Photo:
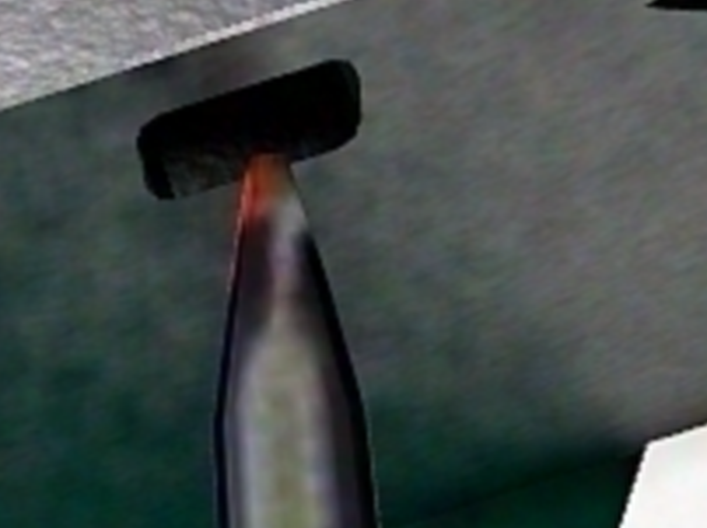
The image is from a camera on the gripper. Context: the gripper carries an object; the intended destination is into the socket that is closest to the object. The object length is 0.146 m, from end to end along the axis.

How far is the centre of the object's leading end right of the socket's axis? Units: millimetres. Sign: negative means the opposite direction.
0.5
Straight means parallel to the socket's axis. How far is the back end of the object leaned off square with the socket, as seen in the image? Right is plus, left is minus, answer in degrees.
-14°
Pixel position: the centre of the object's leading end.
(267, 157)
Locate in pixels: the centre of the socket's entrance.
(250, 132)
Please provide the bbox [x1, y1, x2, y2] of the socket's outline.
[130, 51, 363, 208]
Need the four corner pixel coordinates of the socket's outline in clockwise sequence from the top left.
(130, 123), (357, 51), (363, 141), (150, 208)
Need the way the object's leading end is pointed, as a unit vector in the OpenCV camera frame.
[-0.01, -0.88, 0.47]
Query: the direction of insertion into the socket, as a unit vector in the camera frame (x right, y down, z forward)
[-0.25, -0.83, 0.51]
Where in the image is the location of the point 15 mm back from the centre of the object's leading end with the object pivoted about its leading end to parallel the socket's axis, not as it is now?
(339, 339)
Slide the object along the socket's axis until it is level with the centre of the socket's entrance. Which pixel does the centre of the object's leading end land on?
(257, 131)
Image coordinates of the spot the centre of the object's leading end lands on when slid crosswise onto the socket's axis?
(260, 158)
